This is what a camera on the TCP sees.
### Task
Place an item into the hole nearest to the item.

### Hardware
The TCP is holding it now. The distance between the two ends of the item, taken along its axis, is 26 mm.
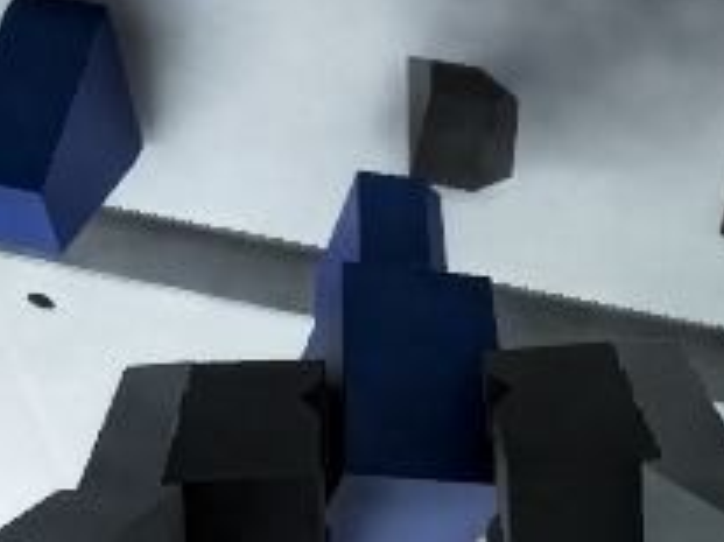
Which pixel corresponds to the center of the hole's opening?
(457, 129)
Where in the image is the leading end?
(378, 230)
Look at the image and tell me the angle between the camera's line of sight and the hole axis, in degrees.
53.4
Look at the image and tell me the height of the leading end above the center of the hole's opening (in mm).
9.1
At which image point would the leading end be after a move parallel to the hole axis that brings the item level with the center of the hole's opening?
(399, 149)
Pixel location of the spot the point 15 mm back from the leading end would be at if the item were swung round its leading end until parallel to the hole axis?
(336, 391)
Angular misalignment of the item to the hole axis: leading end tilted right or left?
Left
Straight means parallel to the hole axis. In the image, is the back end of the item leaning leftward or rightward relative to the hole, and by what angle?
Rightward, 15.0°
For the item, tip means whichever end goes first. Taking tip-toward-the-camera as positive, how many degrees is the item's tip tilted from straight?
-3.5 degrees
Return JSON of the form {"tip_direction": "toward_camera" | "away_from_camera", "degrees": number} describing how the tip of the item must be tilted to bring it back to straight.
{"tip_direction": "toward_camera", "degrees": 3.5}
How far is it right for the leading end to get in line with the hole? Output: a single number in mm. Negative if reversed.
+4.8
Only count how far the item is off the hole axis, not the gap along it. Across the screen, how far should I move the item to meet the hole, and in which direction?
4.8 mm to the right
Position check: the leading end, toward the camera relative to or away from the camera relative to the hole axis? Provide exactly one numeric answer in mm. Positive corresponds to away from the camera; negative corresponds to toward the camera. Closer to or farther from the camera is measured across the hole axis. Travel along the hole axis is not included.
+5.4
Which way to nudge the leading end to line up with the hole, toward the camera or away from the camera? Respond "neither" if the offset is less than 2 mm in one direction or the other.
Toward
